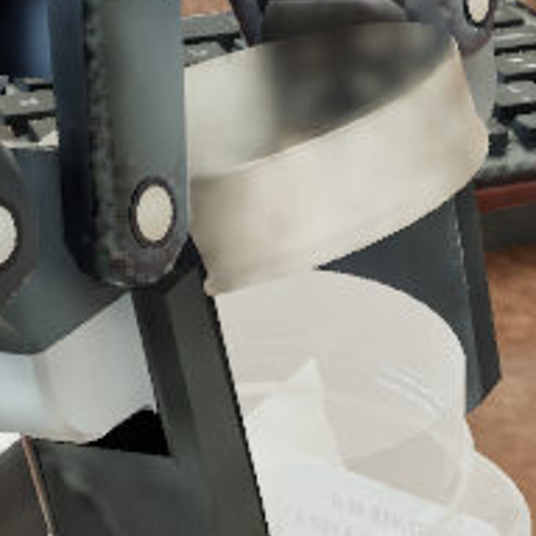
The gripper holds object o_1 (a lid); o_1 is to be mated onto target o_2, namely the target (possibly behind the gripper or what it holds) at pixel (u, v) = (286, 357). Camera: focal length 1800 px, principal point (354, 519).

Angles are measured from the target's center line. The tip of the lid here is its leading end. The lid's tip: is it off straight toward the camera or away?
Toward, by 10°.
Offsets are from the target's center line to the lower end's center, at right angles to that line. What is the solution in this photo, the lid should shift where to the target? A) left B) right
B
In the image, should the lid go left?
No
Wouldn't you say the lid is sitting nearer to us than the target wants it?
No
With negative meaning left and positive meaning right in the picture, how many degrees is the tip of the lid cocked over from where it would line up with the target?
17°
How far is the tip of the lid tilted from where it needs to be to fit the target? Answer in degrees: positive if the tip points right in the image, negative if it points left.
+17°
